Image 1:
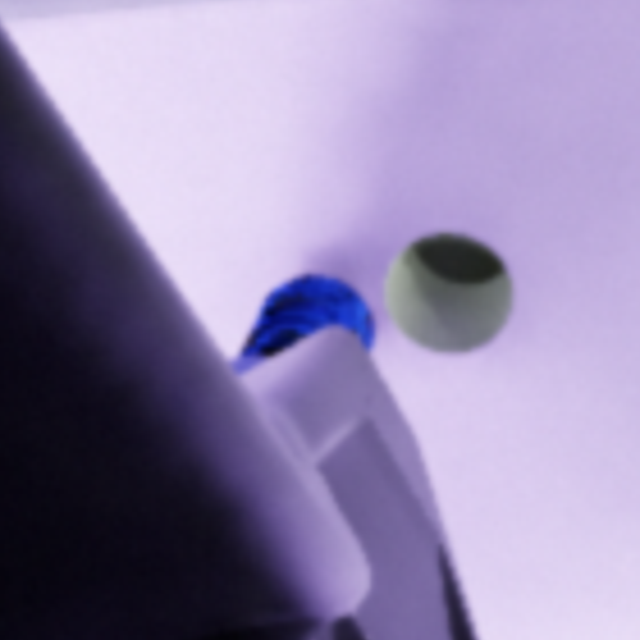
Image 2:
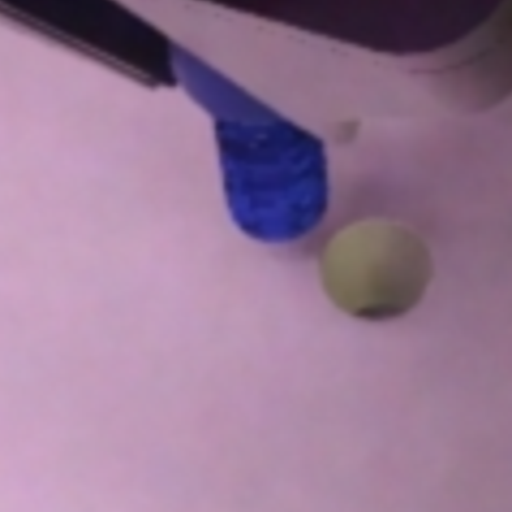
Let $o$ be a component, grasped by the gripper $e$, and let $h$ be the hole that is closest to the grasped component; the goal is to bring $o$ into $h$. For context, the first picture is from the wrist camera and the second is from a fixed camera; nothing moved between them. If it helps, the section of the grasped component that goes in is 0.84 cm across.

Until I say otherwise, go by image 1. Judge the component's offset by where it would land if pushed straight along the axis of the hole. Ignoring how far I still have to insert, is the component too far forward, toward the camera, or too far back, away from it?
It's too far back.

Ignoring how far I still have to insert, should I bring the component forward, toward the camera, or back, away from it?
I should bring it forward.

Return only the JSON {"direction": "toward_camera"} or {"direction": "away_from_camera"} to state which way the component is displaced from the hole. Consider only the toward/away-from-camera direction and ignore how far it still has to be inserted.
{"direction": "away_from_camera"}

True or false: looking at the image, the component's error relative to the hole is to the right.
False

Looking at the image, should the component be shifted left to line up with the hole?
No
